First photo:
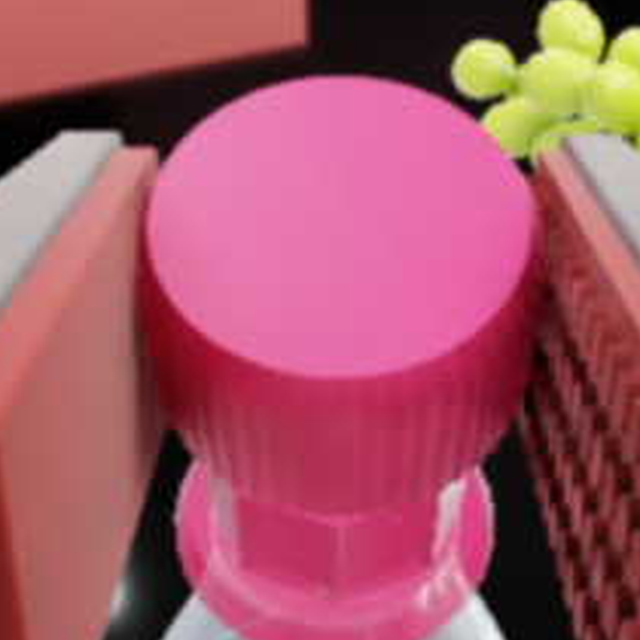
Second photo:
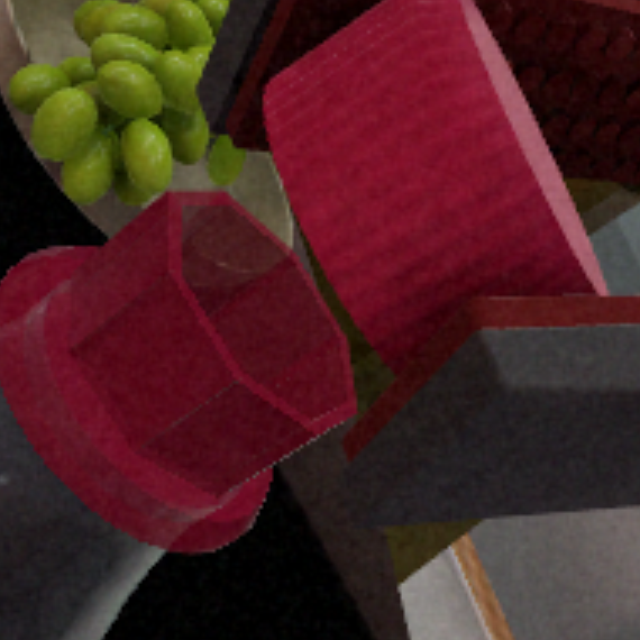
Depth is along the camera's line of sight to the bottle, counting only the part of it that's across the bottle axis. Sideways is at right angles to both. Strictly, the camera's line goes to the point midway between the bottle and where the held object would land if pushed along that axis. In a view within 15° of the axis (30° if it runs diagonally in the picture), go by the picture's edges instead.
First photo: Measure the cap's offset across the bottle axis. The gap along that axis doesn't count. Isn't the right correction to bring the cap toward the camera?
No
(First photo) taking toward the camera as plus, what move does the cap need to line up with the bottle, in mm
-2.4 mm
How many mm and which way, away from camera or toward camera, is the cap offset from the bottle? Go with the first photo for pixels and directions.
2.4 mm toward the camera.
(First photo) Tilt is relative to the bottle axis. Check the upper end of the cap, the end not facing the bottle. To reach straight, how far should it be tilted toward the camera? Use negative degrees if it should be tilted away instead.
-6.4°
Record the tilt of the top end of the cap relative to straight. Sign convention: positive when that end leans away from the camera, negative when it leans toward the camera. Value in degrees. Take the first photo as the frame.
-6.4°
